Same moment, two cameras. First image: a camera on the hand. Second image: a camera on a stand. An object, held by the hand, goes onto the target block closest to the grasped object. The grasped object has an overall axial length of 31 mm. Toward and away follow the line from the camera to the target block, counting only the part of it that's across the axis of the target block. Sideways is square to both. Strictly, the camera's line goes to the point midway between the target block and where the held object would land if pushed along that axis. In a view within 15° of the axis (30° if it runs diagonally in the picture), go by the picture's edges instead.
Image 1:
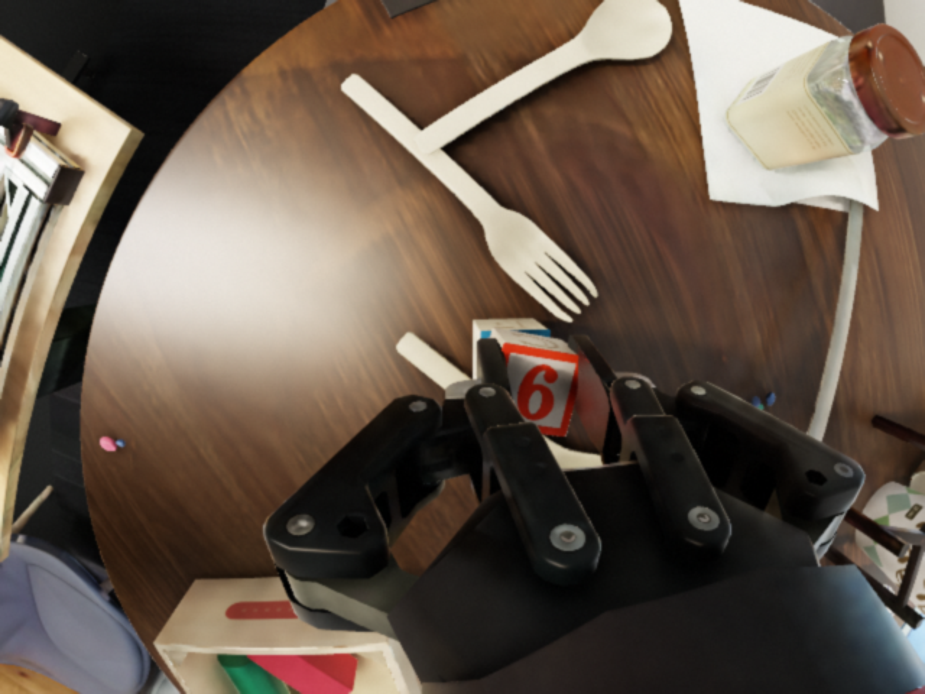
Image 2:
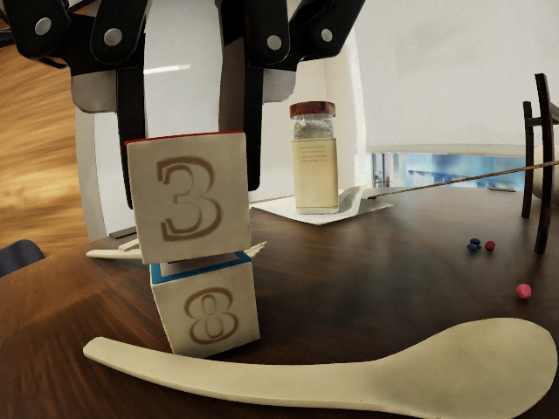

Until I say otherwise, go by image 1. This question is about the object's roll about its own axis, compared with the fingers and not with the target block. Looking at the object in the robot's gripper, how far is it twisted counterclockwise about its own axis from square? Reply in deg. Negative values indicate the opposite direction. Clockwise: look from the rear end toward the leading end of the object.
-12
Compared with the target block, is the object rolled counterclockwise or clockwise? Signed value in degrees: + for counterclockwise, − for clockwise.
-11
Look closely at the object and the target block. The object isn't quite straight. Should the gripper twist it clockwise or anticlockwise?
anticlockwise
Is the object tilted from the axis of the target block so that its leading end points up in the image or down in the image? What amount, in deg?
1 degree up
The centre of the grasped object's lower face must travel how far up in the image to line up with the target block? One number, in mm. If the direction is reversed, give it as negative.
+1.0
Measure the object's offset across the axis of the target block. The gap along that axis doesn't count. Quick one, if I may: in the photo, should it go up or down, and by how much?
Up, 1.0 mm
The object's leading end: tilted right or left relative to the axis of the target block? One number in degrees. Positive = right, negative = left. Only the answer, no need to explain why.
0
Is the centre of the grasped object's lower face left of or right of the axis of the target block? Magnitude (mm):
1.5 mm right
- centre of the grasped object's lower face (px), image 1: [520, 369]
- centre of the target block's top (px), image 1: [514, 364]
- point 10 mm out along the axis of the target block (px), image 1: [518, 370]
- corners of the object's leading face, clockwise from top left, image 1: [492, 326], [562, 339], [546, 409], [477, 399]
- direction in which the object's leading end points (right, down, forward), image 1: [-0.05, -0.20, 0.98]
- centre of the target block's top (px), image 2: [193, 254]
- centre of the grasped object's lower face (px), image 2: [196, 240]
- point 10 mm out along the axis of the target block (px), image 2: [188, 223]
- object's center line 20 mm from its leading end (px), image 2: [187, 174]
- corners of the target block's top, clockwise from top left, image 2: [147, 249], [224, 233], [254, 258], [150, 283]
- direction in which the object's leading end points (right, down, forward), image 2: [0.06, 0.97, 0.23]
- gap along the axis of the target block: 4.5 mm
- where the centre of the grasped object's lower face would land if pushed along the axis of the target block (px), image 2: [199, 254]
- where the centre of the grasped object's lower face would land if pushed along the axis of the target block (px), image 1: [518, 366]
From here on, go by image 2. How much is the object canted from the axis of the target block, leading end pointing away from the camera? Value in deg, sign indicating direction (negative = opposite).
+1
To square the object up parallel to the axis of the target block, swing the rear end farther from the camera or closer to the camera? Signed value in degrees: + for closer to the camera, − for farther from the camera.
-1
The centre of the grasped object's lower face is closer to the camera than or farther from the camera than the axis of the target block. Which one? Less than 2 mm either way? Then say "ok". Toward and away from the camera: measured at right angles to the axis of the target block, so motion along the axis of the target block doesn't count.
ok
